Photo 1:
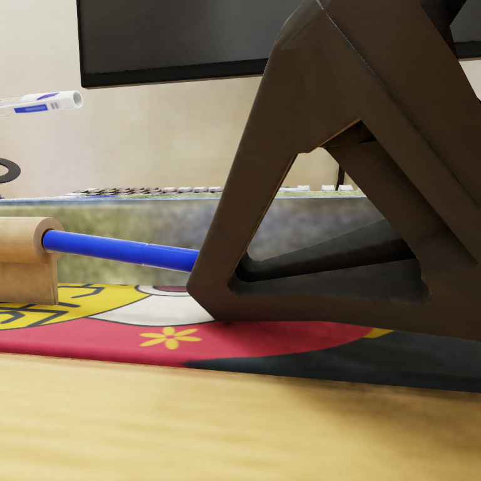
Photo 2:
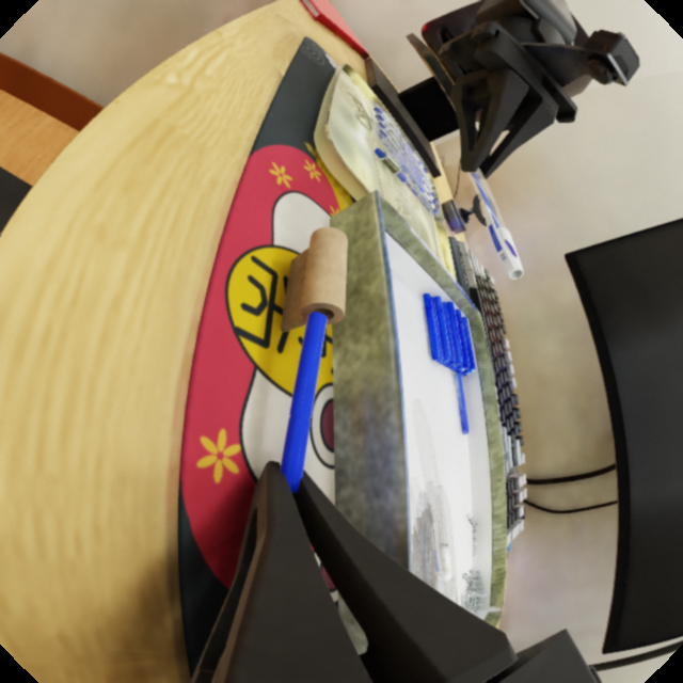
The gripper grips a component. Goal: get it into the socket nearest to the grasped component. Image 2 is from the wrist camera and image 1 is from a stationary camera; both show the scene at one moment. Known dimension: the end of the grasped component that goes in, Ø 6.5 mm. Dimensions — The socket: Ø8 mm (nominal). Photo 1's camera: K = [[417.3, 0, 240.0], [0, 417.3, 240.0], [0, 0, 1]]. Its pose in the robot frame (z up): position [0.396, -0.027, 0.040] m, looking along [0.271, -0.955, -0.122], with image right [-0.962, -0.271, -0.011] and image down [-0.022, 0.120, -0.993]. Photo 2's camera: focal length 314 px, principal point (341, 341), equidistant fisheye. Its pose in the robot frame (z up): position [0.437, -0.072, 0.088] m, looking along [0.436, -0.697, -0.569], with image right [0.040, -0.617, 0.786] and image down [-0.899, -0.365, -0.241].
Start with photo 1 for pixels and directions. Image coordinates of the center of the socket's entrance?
(50, 240)
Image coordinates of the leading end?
(50, 240)
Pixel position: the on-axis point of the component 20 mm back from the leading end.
(105, 248)
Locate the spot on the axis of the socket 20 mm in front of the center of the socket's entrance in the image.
(104, 241)
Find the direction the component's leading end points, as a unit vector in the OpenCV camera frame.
[-0.95, -0.12, 0.28]
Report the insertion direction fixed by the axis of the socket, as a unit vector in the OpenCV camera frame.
[-0.96, -0.02, 0.27]
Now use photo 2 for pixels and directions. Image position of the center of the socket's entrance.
(322, 314)
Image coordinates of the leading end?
(317, 316)
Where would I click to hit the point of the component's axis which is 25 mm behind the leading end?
(304, 389)
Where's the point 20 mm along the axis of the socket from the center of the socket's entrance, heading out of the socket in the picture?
(318, 369)
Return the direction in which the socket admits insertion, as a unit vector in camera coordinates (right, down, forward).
[0.04, -0.90, 0.44]
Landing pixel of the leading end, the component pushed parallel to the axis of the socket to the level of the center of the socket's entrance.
(318, 310)
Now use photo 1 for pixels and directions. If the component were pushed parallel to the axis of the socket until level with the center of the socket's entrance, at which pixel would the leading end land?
(44, 240)
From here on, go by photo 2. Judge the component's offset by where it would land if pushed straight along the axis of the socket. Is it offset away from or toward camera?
Toward
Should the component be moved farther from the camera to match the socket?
Yes
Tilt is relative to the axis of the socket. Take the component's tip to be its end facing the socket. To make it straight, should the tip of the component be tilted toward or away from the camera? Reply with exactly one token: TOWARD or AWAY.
AWAY
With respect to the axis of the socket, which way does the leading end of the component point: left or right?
right
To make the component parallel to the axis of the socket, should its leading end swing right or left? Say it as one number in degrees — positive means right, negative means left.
-5
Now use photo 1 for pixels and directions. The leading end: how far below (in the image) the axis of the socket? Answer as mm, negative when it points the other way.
0
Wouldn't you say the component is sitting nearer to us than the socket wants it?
Yes
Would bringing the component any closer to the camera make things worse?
Yes
